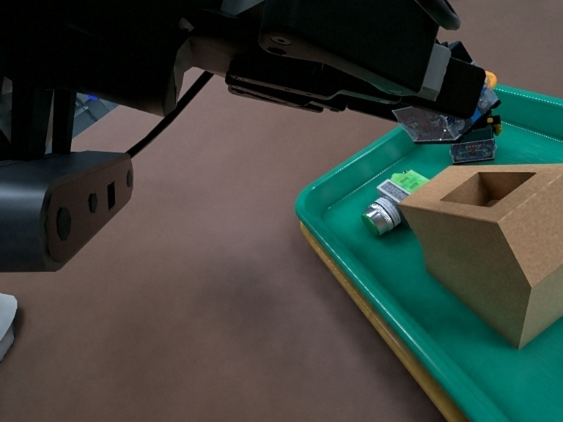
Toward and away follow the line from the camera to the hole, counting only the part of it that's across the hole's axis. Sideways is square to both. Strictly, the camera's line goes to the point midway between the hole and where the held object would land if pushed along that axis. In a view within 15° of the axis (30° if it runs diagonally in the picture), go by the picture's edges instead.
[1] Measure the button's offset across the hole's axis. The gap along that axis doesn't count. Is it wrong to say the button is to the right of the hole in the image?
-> No
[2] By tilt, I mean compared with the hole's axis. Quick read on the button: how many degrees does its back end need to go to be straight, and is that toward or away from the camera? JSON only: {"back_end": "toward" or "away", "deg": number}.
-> {"back_end": "away", "deg": 8}
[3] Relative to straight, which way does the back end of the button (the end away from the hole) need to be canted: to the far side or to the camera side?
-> Far side
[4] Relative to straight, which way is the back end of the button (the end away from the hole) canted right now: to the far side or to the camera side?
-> Camera side
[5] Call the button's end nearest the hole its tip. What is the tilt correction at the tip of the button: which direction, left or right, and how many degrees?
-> Left, 5°
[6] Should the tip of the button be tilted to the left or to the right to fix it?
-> The tip should be tilted to the left.
